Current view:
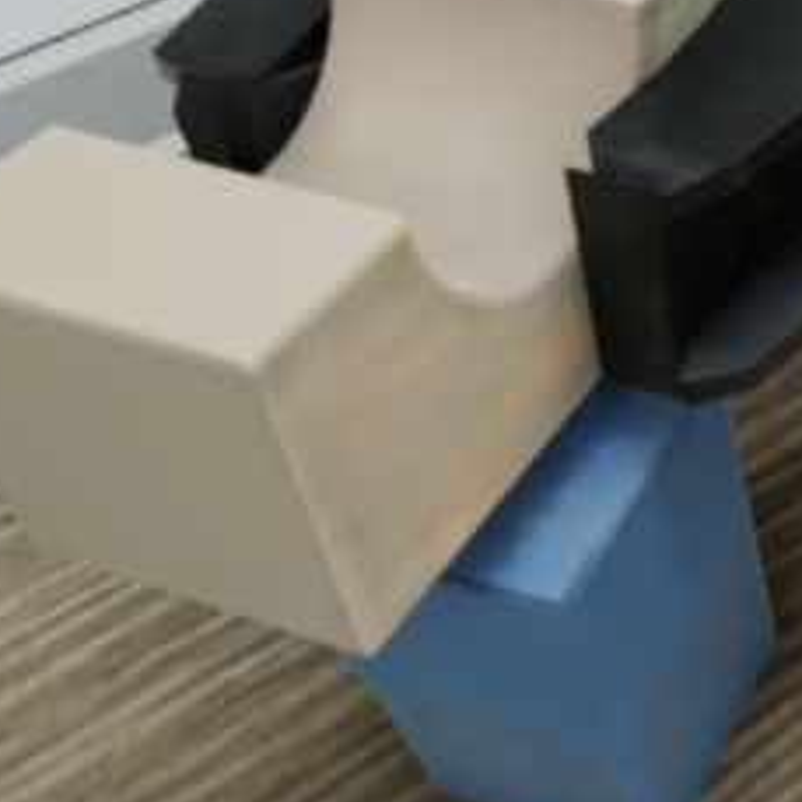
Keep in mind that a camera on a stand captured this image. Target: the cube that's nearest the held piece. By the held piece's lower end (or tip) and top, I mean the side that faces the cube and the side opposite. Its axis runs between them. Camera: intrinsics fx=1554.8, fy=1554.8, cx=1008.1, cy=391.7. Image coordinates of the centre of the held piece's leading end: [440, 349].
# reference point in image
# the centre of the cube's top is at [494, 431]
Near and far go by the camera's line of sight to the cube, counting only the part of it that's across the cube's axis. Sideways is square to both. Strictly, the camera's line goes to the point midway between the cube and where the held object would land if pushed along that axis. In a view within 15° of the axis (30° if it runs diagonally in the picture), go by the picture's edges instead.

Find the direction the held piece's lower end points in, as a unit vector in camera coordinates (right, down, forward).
[-0.04, 0.73, 0.68]

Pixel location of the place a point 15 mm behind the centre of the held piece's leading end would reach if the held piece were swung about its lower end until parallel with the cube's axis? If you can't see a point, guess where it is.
[388, 226]

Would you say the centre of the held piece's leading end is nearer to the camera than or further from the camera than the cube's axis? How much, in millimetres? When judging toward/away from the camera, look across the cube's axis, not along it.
Further, 5.7 mm

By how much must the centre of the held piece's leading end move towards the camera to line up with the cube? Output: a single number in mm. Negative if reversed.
5.7

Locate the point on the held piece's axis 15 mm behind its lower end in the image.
[400, 208]

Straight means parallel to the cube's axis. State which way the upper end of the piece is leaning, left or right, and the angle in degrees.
Right, 5 degrees

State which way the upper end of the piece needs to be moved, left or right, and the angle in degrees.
Left, 5 degrees

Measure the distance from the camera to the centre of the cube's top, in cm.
14.3 cm

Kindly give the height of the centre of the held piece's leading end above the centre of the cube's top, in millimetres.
5.9 mm

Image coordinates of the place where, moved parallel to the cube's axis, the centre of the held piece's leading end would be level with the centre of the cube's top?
[459, 392]

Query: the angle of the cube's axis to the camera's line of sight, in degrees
41 degrees

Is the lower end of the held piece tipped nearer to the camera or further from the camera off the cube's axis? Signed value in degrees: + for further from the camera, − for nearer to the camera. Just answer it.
-7

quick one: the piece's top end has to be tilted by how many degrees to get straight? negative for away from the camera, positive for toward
+7°

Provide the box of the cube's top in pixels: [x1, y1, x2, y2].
[243, 271, 724, 621]

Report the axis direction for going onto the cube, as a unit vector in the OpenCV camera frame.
[-0.01, 0.62, 0.78]

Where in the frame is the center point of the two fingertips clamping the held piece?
[421, 248]

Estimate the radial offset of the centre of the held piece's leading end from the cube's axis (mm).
5.9 mm
